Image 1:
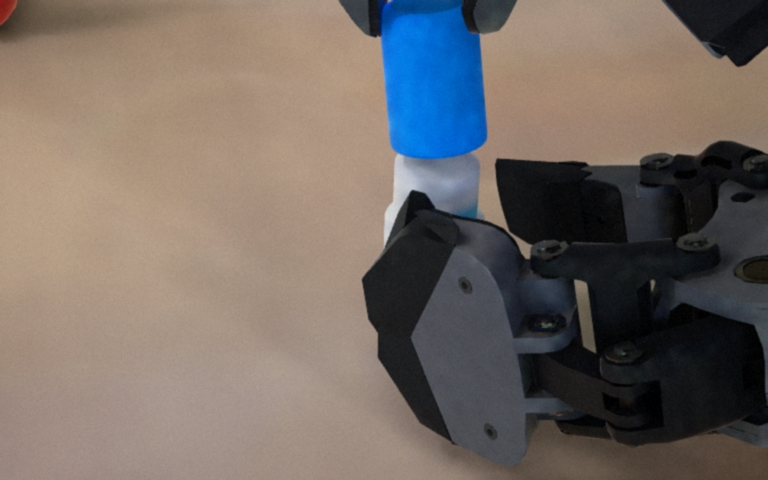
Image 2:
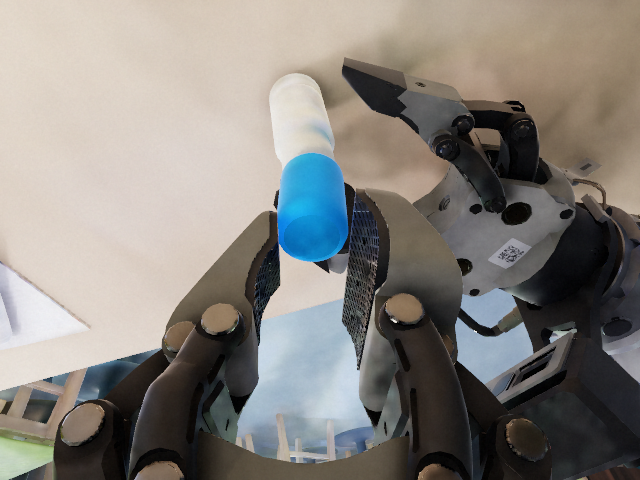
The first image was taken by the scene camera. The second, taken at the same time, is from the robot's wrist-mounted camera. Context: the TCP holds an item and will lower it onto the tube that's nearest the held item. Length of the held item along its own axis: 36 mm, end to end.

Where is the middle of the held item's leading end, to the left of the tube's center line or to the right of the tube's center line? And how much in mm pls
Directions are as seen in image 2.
0.0 mm

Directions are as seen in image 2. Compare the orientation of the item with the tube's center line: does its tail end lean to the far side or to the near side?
near side

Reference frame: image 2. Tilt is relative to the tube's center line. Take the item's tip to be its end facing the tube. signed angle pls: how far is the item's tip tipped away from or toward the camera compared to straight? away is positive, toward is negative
+10°

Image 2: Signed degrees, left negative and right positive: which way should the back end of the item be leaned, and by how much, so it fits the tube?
+6°

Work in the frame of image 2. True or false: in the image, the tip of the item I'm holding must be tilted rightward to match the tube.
False

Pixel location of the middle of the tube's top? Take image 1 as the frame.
(437, 160)

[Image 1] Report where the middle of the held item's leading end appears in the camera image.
(438, 140)

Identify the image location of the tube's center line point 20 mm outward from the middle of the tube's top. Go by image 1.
(441, 91)

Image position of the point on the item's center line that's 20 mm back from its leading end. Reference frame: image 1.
(432, 65)

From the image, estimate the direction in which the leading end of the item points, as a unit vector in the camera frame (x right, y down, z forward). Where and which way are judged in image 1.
[0.09, 0.90, 0.42]

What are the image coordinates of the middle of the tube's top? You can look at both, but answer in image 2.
(310, 171)

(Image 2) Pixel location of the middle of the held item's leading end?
(312, 180)

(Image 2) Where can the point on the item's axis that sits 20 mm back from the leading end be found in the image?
(311, 209)

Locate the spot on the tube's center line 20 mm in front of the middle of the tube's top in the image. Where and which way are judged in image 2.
(316, 204)

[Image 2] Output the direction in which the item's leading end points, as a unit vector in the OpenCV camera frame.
[-0.01, -0.63, 0.78]

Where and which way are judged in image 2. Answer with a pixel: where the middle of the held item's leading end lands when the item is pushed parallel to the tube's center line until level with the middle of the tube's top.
(310, 171)

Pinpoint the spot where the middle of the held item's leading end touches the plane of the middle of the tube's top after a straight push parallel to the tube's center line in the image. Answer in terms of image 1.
(437, 160)
